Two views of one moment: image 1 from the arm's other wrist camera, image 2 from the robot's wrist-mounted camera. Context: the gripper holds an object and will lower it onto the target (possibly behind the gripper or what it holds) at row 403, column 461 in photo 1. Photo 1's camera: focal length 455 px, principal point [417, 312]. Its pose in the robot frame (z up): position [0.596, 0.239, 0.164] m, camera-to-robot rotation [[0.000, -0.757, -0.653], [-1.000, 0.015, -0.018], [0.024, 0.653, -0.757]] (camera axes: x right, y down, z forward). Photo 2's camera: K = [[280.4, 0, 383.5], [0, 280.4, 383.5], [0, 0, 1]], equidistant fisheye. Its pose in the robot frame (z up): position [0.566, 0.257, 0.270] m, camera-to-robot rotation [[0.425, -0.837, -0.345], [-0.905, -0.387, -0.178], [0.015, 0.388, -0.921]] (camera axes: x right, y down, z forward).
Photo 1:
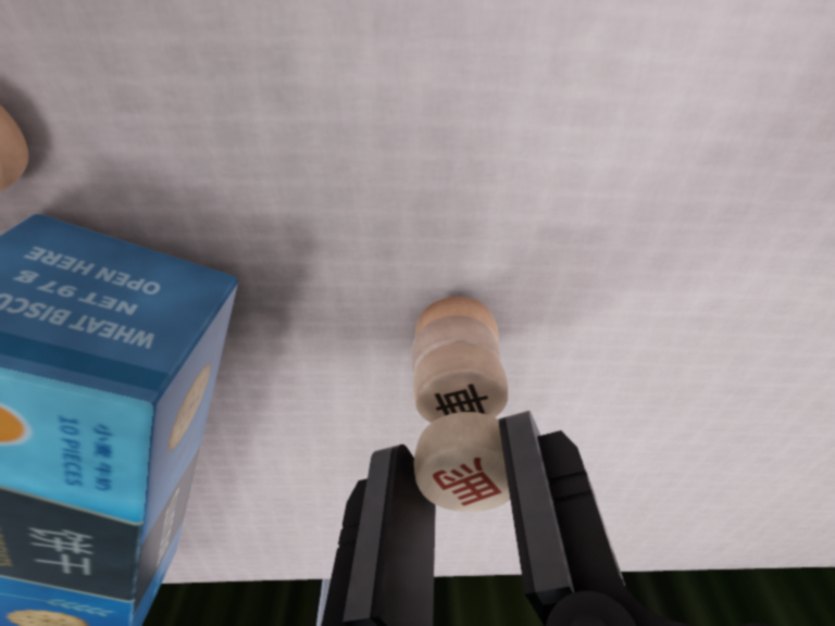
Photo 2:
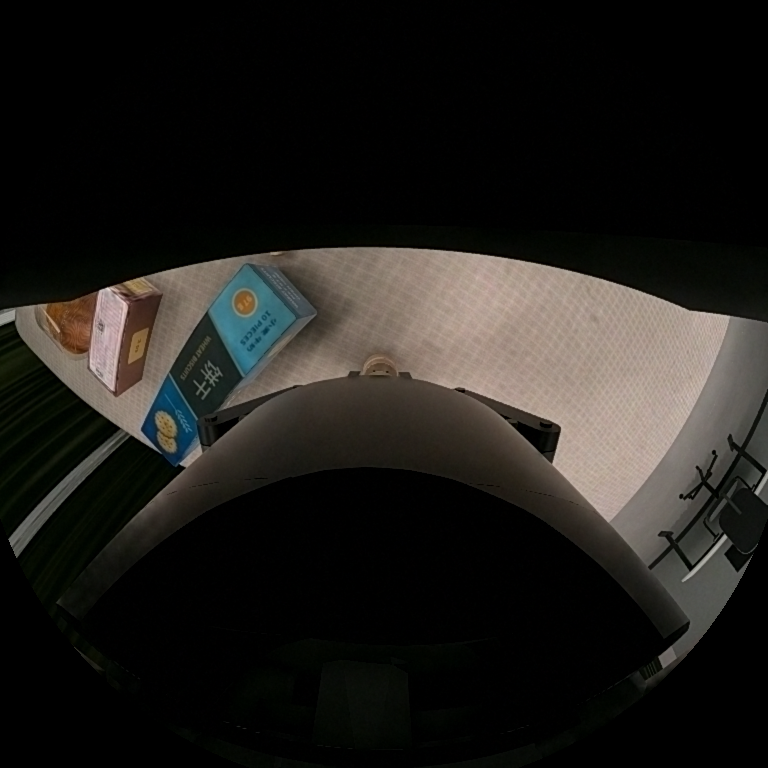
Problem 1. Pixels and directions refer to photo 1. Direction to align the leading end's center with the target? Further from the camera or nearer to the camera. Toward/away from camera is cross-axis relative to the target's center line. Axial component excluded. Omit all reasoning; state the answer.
Nearer

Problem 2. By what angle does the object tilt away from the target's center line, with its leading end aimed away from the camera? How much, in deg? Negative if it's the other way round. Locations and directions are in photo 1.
8

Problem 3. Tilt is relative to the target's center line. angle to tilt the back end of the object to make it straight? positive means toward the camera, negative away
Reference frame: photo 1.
-8°

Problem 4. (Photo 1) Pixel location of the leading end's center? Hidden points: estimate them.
[466, 445]

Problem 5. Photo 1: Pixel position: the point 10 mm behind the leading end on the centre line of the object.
[468, 480]

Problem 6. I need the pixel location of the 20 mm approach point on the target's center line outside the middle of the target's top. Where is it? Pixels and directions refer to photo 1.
[470, 474]

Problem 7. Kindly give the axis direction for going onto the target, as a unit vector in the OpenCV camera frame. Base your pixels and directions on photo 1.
[-0.02, -0.65, 0.76]

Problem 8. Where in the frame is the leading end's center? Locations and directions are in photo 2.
[379, 388]

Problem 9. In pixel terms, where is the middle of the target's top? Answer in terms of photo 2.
[380, 379]

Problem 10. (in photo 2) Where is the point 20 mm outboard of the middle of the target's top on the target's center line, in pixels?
[380, 391]

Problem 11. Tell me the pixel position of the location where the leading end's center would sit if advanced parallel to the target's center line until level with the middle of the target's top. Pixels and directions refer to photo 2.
[379, 382]

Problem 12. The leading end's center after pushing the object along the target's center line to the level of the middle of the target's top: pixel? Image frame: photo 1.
[462, 409]
